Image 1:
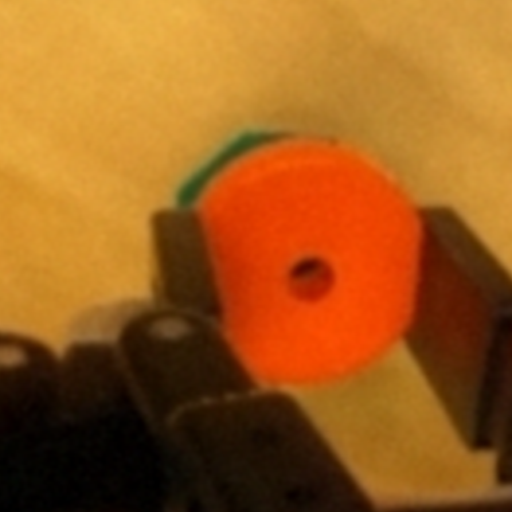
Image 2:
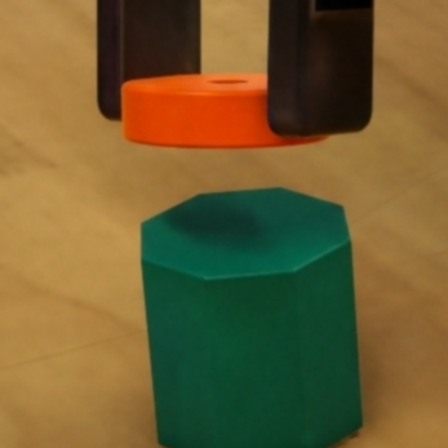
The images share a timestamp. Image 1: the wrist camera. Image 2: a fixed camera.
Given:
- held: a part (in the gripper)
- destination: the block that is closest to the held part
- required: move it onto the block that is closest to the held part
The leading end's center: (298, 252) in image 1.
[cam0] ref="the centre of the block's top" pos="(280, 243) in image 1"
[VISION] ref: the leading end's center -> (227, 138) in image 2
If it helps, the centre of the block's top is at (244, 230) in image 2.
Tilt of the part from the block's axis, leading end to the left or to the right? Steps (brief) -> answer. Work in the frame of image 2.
Leading end at (227, 138)
10 mm back along its center line: (226, 82)
If it were straight, that would be at (222, 85)
The difference has a component of 4.1 px to the right
At about 5.7 px/mm, that's 4.1 / 5.7 = 0.7 mm
Its back end leans asin(0.7 / 10) = 4° that way, so its leading end points to the left
Final answer: Left

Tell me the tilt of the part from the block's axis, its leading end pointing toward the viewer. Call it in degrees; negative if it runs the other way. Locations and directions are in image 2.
16

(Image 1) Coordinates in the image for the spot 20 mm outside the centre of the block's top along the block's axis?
(287, 258)

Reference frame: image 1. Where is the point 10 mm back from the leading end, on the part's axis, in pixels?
(311, 278)

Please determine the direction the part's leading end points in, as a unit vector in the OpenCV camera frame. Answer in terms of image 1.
[-0.03, -0.33, 0.94]

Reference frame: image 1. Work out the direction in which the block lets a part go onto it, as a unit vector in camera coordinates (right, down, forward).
[0.10, -0.07, 0.99]

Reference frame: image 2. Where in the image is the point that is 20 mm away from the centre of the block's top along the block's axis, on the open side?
(236, 126)

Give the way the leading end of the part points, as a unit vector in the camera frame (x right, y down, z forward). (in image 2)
[0.01, 0.99, 0.11]

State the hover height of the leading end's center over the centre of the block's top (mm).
17.6

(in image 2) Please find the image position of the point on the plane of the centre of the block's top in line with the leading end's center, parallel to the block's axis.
(234, 229)

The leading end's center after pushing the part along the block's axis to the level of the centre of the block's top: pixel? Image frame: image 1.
(291, 240)

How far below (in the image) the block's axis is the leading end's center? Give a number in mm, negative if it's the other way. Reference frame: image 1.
-0.6

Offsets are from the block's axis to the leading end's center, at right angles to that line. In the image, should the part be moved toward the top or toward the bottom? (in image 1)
Bottom
